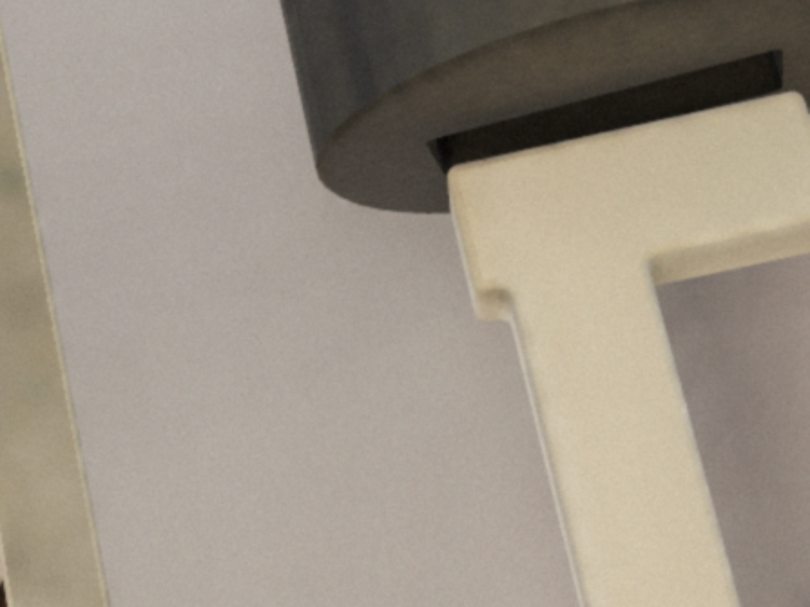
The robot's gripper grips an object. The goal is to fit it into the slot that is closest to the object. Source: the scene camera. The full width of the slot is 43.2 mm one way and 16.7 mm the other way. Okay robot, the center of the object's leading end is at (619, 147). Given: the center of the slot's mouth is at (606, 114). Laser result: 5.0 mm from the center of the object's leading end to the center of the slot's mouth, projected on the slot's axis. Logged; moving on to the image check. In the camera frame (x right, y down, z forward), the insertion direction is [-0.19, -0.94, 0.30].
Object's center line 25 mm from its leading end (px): (672, 344)
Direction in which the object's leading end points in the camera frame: [-0.18, -0.93, 0.33]
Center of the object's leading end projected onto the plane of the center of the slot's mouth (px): (609, 109)

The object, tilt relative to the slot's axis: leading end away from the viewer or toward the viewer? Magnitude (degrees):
1.7 degrees away

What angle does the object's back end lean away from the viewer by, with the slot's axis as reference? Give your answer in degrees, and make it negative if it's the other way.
-1.7

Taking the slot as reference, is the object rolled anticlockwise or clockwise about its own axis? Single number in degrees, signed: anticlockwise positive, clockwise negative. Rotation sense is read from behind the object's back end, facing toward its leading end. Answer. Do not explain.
-7.4

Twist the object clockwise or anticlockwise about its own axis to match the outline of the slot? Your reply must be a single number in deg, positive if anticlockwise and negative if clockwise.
+7.4

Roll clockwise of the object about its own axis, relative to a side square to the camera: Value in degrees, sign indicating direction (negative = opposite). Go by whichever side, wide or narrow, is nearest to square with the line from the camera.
+7.4
